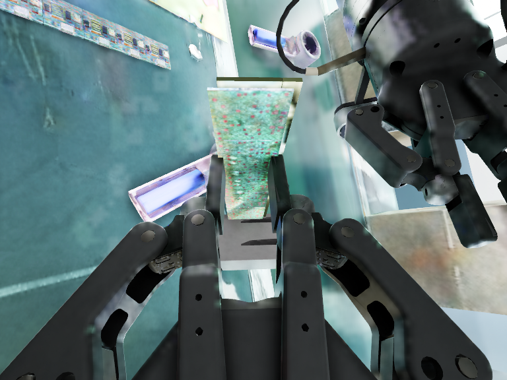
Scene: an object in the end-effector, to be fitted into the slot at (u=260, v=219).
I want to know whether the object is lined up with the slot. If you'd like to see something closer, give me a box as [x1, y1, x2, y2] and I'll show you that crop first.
[160, 120, 280, 240]
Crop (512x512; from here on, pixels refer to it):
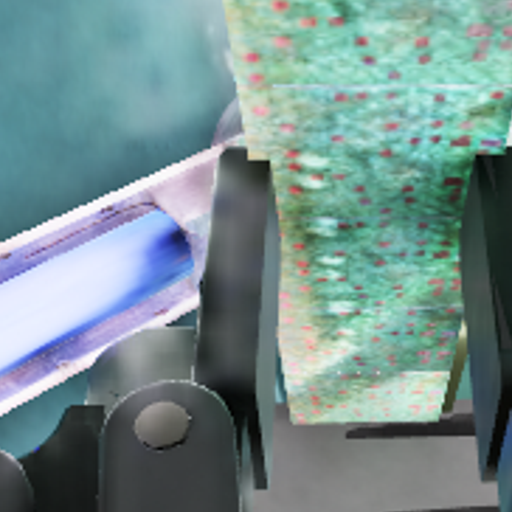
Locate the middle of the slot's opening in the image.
(427, 425)
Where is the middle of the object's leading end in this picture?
(372, 413)
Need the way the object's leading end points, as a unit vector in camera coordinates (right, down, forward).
[-0.04, 0.43, 0.90]
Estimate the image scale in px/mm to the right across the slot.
4.8
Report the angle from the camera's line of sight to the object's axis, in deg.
19.0 degrees
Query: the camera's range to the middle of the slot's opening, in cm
21.4 cm
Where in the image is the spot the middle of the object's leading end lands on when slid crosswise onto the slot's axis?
(427, 424)
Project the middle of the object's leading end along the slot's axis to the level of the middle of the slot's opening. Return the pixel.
(372, 413)
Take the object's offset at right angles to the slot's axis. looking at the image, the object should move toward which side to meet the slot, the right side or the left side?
the right side
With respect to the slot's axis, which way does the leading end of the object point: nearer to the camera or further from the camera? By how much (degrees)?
Further, 1.1 degrees
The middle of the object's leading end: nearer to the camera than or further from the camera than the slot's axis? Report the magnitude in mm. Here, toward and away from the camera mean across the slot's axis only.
Further, 1 mm
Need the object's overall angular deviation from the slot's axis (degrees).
1.1 degrees
